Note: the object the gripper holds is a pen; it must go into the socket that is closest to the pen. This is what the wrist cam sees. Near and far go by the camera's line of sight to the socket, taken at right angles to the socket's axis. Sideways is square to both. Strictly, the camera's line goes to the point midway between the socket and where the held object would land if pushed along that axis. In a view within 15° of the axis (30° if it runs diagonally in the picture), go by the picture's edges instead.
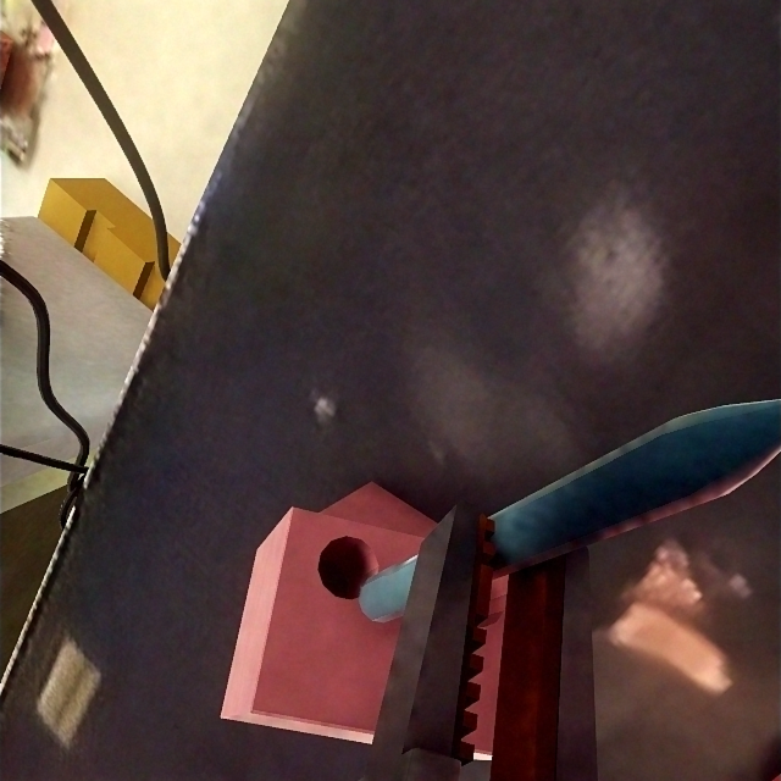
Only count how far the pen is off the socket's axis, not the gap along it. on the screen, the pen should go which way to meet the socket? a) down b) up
b
